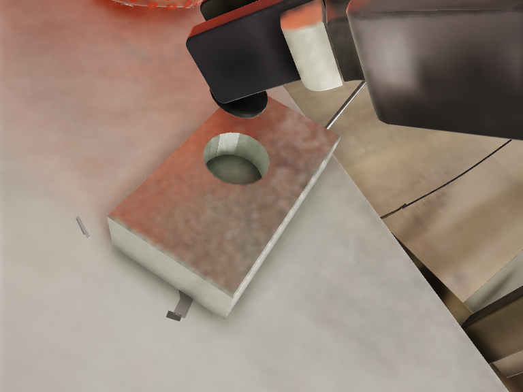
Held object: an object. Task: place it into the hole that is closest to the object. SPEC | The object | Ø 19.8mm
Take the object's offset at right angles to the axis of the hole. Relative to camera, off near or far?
Far

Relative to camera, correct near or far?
Near

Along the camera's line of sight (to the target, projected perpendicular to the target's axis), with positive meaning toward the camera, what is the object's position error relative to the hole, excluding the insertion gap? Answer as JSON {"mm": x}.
{"mm": -11}

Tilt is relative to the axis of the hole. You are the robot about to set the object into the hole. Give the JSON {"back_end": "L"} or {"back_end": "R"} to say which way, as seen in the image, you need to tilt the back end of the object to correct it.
{"back_end": "L"}

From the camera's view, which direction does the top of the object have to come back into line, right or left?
Left

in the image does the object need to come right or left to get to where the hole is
right

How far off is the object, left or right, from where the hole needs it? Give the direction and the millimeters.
4 mm left
